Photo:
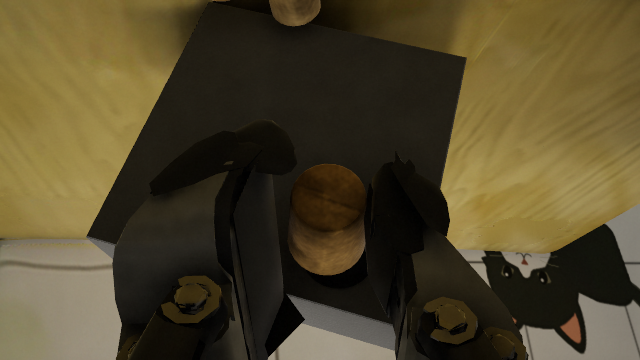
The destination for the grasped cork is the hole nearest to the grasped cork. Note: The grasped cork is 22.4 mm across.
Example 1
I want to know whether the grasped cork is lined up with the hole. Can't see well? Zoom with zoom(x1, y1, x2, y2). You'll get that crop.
zoom(250, 170, 440, 360)
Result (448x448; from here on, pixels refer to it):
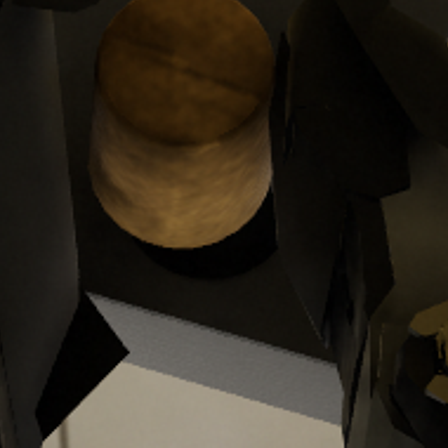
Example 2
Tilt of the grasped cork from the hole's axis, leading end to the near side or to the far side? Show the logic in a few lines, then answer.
If it were straight, the grasped cork would be seen about 20° from end-on
It's seen about 18° from end-on
Its back end leans 20 - 18 = 2° to the near side, so its leading end points to the far side
Final answer: Far side
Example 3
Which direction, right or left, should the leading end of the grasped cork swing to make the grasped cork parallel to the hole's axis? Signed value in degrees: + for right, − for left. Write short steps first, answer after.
Leading end at (180, 158)
30 mm back along its center line: (185, 64)
If it were straight, that would be at (183, 56)
The difference has a component of 2.6 px right
At about 10.05 px/mm, that's 2.6 / 10.05 = 0.3 mm
Its back end leans asin(0.3 / 30) = 1° that way, so its leading end points left
Final answer: 1
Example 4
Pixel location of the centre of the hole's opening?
(208, 191)
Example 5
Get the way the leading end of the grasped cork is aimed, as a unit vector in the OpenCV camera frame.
[0.00, 0.41, 0.91]
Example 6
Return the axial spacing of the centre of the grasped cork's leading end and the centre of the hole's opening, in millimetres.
12.5
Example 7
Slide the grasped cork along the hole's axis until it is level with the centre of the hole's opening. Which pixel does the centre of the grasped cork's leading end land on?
(180, 191)
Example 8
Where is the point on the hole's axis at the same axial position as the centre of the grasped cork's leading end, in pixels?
(211, 159)
